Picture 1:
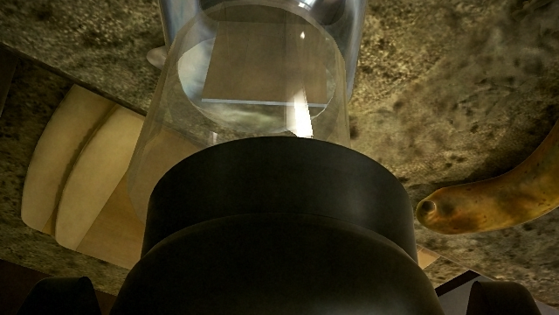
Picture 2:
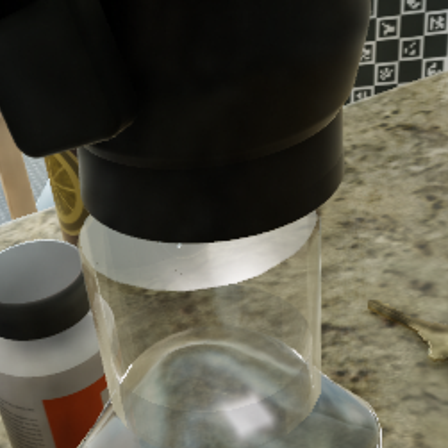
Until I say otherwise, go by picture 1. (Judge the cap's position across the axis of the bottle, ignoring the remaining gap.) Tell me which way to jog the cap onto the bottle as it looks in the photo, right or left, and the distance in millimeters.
Left, 7.9 millimeters
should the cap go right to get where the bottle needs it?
no
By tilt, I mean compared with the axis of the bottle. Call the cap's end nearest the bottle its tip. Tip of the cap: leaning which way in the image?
Left
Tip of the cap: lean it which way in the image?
Right
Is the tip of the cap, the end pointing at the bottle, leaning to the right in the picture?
No
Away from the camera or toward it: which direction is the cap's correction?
Away from the camera.
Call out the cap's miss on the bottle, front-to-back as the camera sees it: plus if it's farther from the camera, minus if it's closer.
-2.3 mm
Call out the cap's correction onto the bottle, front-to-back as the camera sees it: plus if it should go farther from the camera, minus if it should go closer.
+2.3 mm
